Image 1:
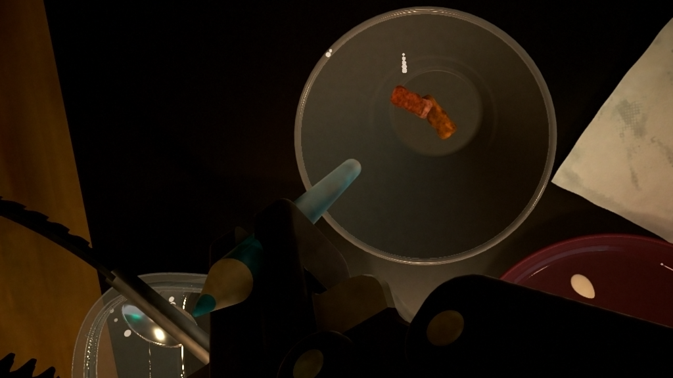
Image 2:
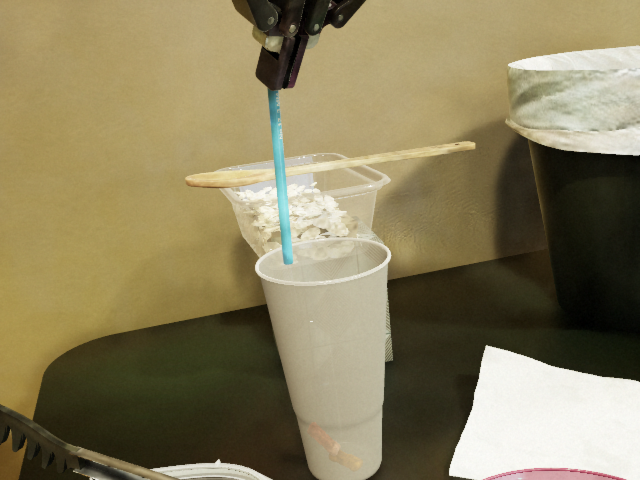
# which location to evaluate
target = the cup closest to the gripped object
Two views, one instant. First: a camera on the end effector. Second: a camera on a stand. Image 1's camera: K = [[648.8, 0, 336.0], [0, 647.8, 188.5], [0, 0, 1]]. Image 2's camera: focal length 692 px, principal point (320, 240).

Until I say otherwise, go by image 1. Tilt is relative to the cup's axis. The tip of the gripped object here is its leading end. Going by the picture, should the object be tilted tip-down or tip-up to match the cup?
tip-up
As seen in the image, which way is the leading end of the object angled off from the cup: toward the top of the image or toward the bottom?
bottom
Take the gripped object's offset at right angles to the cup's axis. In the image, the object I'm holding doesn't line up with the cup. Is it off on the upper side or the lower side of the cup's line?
lower
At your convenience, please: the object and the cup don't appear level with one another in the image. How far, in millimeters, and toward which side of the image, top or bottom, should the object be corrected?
Toward the top, 11 mm
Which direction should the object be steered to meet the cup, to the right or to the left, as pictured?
It should be steered to the right.
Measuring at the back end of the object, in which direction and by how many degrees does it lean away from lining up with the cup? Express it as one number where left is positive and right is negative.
-2°
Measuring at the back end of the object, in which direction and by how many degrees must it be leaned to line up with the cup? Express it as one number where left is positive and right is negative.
+2°
